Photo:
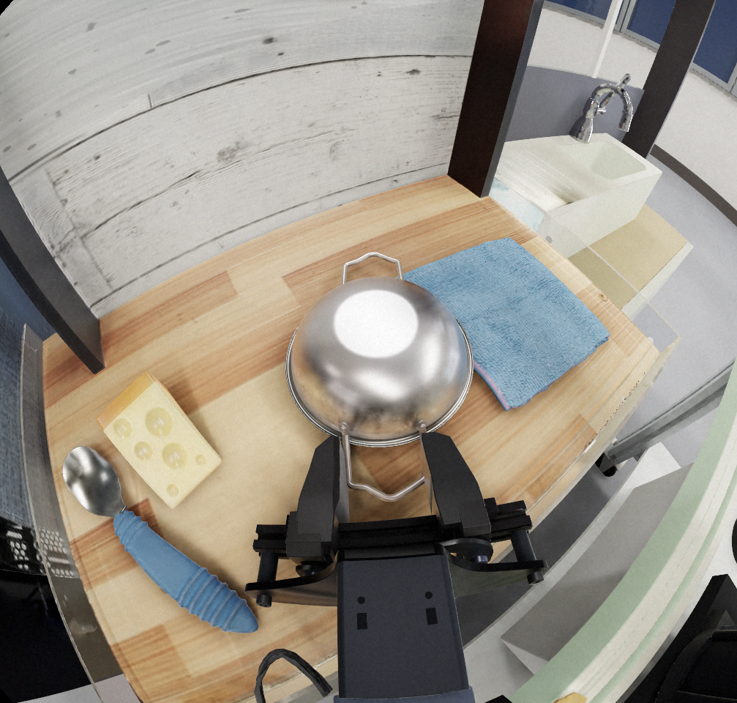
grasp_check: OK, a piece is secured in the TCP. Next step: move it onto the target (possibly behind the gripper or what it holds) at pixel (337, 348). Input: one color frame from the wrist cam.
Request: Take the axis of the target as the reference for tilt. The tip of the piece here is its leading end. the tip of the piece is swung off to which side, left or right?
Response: right
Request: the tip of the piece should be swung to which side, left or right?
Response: left
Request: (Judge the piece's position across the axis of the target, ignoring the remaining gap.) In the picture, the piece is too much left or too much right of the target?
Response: Too much right
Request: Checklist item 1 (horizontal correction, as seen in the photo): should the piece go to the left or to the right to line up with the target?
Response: Left
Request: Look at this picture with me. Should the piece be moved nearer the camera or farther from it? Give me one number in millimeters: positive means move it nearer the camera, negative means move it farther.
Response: -10.9 mm
